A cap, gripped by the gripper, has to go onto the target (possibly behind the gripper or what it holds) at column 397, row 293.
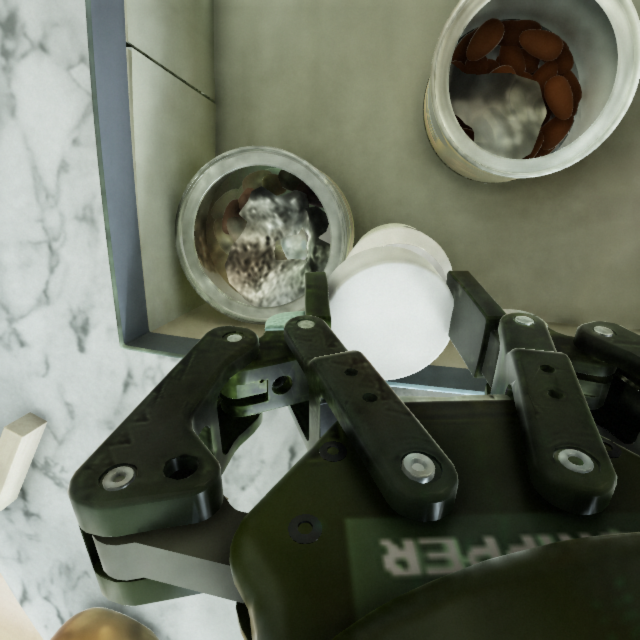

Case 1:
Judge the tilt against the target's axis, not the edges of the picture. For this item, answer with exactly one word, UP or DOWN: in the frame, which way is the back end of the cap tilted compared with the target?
DOWN
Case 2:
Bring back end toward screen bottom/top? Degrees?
Toward screen top, 14°
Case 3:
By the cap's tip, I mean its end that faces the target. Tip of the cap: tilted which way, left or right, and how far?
10° to the left
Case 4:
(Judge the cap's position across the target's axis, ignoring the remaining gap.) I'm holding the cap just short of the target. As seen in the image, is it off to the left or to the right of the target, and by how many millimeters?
To the left, 6 mm
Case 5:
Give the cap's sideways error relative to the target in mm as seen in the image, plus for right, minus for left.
-6 mm
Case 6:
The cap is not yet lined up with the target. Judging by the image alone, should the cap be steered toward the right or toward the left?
Toward the right
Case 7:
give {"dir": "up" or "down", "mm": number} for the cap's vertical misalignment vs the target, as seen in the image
{"dir": "down", "mm": 2}
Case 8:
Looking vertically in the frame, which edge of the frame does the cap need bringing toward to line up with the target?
The top edge
